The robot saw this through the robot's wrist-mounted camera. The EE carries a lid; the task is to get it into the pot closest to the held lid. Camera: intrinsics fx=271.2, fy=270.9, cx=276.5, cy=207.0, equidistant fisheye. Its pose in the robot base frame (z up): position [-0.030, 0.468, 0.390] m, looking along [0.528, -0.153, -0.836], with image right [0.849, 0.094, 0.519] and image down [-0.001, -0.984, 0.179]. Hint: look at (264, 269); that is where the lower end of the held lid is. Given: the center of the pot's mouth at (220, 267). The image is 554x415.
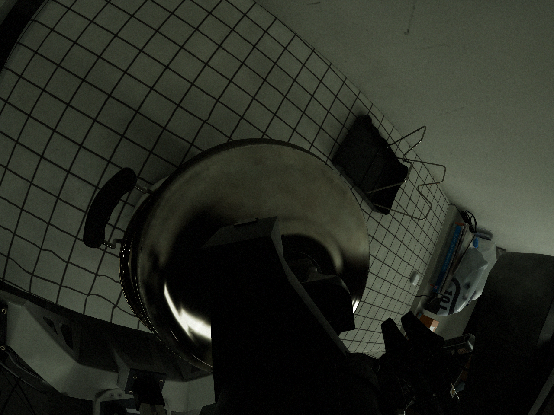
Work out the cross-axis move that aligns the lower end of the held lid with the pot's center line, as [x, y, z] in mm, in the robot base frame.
[-6.8, -30.8, 0.0]

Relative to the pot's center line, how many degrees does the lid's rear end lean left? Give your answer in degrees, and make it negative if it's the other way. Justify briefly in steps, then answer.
Leading end at (264, 269)
10 mm back along its center line: (269, 273)
If it were straight, that would be at (270, 274)
The difference has a component of 1.3 px left
At about 1.11 px/mm, that's 1.3 / 1.11 = 1.2 mm
Its rear end leans asin(1.2 / 10) = 7° that way, so its leading end points right
Final answer: 7

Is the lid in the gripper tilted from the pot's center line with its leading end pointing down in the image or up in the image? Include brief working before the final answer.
Leading end at (264, 269)
10 mm back along its center line: (269, 273)
If it were straight, that would be at (270, 274)
The difference has a component of 1.1 px up in the image
At about 1.1 px/mm, that's 1.1 / 1.1 = 1.0 mm
Its rear end leans asin(1.0 / 10) = 6° that way, so its leading end points down in the image
Final answer: down

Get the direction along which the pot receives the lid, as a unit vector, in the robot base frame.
[0.00, 0.00, -1.00]

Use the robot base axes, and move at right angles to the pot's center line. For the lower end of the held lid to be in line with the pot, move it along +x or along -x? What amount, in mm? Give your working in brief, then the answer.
Move right ≈ -10.2 mm, along [0.99, 0.11, 0.00]
Move down in the image ≈ 29.9 mm, along [0.11, -0.99, 0.00]
x: -10.2 × 0.99 + 29.9 × 0.11 = -6.8 mm
Final answer: 6.8 mm -x

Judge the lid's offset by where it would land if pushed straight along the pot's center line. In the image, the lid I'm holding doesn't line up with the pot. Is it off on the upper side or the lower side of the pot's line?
upper

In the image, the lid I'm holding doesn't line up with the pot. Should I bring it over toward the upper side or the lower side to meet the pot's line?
lower

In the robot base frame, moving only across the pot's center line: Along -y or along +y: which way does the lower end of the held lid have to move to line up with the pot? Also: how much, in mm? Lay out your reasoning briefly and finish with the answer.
Move right ≈ -10.2 mm, along [0.99, 0.11, 0.00]
Move down in the image ≈ 29.9 mm, along [0.11, -0.99, 0.00]
y: -10.2 × 0.11 + 29.9 × -0.99 = -30.7 mm
Final answer: 30.7 mm -y

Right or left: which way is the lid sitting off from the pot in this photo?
right

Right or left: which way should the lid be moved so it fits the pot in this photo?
left

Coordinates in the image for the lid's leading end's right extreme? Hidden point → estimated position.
(362, 247)

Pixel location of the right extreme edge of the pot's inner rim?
(300, 249)

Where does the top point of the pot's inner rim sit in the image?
(215, 168)

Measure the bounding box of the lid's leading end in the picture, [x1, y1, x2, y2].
[131, 138, 362, 372]

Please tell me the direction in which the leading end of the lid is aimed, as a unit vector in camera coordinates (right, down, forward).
[-0.42, -0.09, 0.90]

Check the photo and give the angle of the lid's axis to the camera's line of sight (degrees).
29

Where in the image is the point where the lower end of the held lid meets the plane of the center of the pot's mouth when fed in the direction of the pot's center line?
(227, 240)
